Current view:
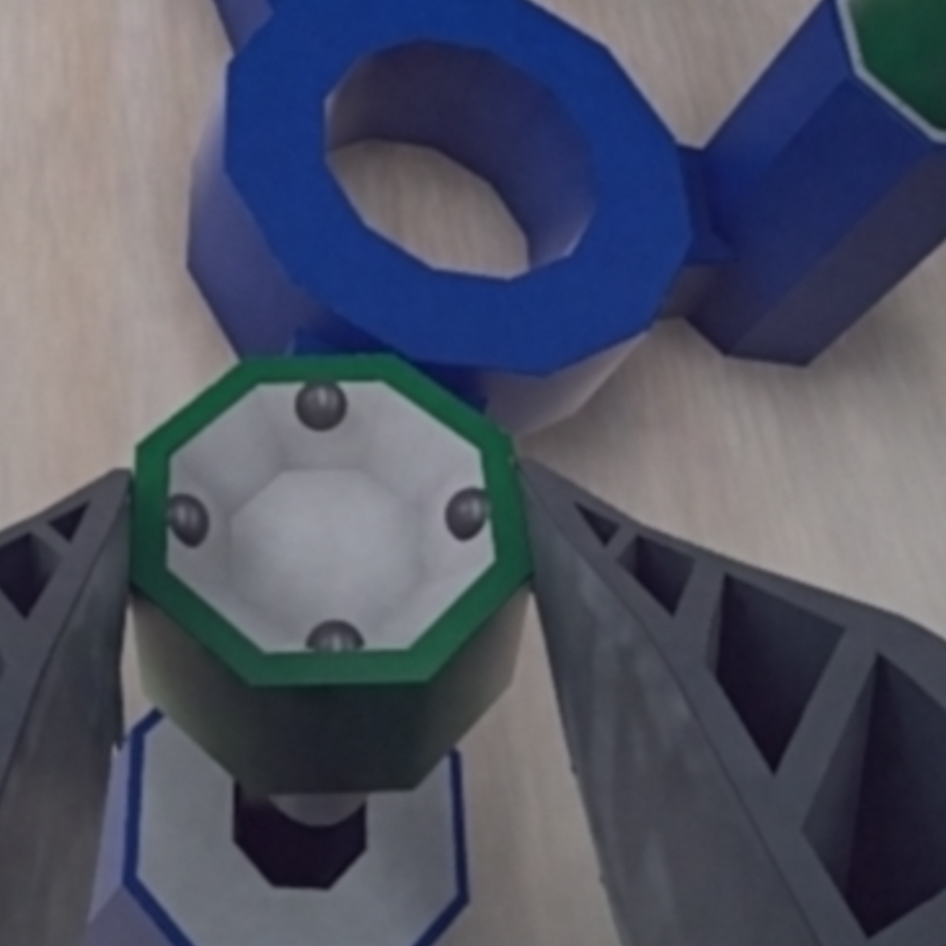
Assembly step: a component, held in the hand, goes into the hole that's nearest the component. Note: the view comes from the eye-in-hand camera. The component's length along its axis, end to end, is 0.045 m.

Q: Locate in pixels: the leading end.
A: (317, 777)

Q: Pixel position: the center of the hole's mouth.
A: (300, 814)

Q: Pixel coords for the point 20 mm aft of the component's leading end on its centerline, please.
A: (321, 671)

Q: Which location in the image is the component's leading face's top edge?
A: (316, 726)

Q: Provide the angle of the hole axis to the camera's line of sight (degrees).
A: 19

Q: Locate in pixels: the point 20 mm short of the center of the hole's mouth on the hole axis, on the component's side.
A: (354, 764)

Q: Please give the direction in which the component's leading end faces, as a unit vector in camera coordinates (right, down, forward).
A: [0.00, 0.72, 0.69]

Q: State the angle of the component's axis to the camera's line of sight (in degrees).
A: 26

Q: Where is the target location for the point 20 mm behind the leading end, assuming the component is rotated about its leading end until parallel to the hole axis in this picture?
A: (378, 718)

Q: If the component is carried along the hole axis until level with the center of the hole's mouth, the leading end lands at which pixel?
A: (286, 807)

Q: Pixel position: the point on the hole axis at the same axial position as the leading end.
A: (332, 785)

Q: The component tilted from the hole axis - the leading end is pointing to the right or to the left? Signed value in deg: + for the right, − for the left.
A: 14

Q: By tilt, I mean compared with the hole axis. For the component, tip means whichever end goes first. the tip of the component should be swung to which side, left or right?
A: left

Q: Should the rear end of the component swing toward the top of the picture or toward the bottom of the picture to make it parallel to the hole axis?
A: Down

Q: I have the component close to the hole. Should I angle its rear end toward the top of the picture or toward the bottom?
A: Bottom
